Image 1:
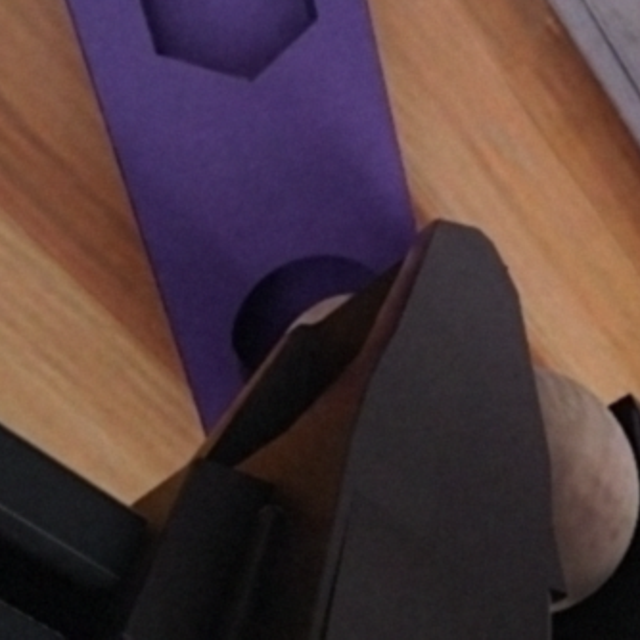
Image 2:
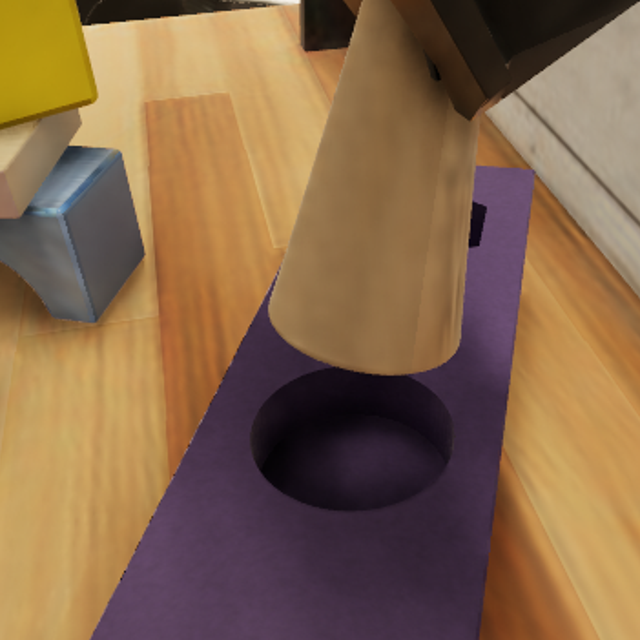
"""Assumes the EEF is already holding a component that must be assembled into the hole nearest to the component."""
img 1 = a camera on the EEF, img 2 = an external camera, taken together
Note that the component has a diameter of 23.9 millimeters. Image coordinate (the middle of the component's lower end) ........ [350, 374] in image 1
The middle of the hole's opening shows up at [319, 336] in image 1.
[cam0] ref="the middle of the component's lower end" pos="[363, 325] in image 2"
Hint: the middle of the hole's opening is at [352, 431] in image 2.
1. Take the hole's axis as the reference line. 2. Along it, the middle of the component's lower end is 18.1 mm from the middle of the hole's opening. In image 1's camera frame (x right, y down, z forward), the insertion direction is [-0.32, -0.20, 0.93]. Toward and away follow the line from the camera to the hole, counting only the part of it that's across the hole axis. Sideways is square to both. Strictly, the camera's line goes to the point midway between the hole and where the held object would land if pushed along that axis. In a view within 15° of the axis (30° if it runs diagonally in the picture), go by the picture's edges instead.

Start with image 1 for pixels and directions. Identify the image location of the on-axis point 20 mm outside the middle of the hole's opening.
[342, 389]
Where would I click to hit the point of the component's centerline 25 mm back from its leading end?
[413, 415]
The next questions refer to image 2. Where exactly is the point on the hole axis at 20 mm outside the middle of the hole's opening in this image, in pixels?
[348, 316]
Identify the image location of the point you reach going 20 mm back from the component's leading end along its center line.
[395, 165]
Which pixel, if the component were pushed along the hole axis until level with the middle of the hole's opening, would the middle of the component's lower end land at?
[365, 429]
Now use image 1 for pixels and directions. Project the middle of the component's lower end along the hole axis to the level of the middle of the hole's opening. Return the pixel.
[328, 328]
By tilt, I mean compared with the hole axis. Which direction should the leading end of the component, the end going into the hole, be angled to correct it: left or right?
right
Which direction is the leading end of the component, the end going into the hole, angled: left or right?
left
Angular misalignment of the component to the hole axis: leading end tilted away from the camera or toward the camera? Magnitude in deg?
Away, 10°
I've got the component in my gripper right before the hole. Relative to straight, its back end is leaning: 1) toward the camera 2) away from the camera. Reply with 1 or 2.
1
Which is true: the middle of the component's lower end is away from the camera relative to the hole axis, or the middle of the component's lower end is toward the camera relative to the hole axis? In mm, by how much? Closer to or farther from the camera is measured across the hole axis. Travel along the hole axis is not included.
Toward, 1 mm
